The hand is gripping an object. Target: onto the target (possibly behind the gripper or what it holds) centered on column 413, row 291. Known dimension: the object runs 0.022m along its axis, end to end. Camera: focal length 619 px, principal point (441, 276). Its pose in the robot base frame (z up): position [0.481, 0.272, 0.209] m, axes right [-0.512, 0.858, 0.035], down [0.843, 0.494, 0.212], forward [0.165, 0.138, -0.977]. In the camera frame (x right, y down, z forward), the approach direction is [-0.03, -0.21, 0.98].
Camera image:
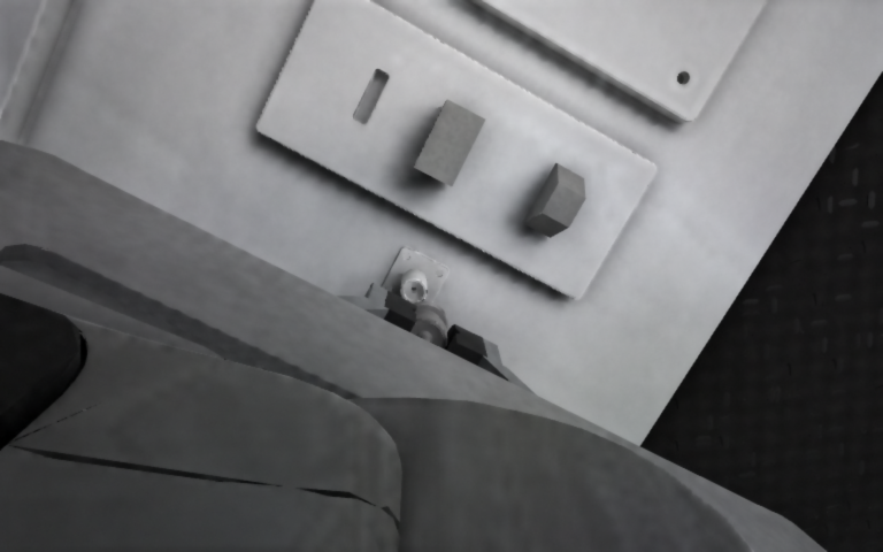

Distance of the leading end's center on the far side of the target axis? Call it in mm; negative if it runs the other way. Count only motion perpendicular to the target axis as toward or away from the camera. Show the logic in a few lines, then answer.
Leading end at (424, 323), target at (413, 291)
Gap along the axis ≈ 1.4 mm
Pushed straight on, it lands at (424, 321)
Its miss has a component of 29.8 px away from the camera
Scale that way ≈ 3.11 px/mm
Offset = 29.8 / 3.11 = 9.6 mm
Answer: 9.6

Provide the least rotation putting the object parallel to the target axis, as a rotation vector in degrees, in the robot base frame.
[1, -3, 0]

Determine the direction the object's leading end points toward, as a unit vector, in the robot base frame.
[-0.06, -0.02, -1.00]

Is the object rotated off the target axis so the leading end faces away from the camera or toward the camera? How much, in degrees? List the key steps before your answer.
If it were straight, the object would be seen about 17° from end-on
It's seen about 20° from end-on
Its back end leans 20 - 17 = 3° away from the camera, so its leading end points toward the camera
Answer: Toward, 3 deg

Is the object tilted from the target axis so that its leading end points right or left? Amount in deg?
Right, 1 deg

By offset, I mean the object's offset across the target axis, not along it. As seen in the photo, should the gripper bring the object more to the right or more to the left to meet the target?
It should bring it more to the left.

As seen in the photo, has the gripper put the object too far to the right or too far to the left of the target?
It has put it too far to the right.

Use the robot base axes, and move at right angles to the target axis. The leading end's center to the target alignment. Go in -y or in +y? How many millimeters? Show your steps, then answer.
Move right ≈ -3.2 mm, along [-0.50, 0.86, 0.00]
Move away from the camera ≈ -9.6 mm, along [0.86, 0.50, 0.00]
y: -3.2 × 0.86 + -9.6 × 0.5 = -7.6 mm
Answer: -y, 7.6 mm

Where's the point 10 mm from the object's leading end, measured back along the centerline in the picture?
(424, 334)

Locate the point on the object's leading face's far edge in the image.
(424, 345)

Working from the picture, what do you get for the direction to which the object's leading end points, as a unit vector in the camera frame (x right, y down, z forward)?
[-0.02, -0.27, 0.96]
